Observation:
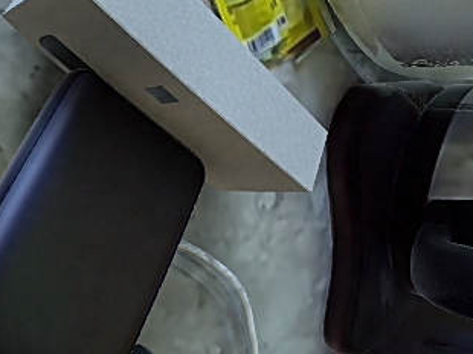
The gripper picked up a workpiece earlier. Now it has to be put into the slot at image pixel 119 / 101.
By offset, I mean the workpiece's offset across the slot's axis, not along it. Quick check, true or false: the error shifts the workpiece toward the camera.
False
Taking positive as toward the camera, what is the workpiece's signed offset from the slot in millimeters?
-2 mm
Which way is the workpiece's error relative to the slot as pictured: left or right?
Right
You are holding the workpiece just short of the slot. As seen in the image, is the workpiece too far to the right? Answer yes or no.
Yes
